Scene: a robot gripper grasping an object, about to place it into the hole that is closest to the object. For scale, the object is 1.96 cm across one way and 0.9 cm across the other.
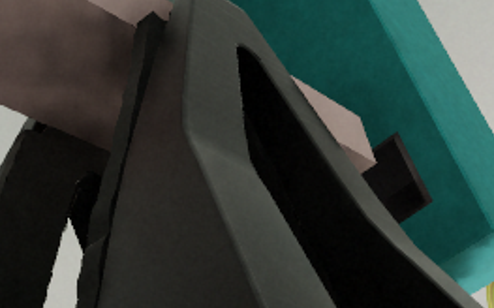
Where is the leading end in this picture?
(319, 172)
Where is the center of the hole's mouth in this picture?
(356, 205)
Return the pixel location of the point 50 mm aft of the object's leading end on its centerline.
(78, 47)
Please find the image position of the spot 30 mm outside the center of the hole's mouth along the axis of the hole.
(247, 182)
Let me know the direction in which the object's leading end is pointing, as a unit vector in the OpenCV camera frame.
[0.63, 0.37, 0.69]
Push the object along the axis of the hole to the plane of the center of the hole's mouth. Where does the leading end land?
(366, 184)
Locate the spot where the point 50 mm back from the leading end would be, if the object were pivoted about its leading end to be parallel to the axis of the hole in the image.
(85, 112)
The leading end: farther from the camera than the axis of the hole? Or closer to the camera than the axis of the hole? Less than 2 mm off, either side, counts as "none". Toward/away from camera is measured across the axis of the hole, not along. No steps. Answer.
none
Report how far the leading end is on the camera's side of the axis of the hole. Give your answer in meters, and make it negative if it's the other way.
0.0011
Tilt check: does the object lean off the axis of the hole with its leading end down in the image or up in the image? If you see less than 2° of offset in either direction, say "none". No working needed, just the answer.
down
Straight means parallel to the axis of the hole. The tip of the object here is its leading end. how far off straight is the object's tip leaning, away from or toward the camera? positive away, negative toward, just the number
-6°
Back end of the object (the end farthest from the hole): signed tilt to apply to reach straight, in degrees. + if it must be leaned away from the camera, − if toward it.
-6°
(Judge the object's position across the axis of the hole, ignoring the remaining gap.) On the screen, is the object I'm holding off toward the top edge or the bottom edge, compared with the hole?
top
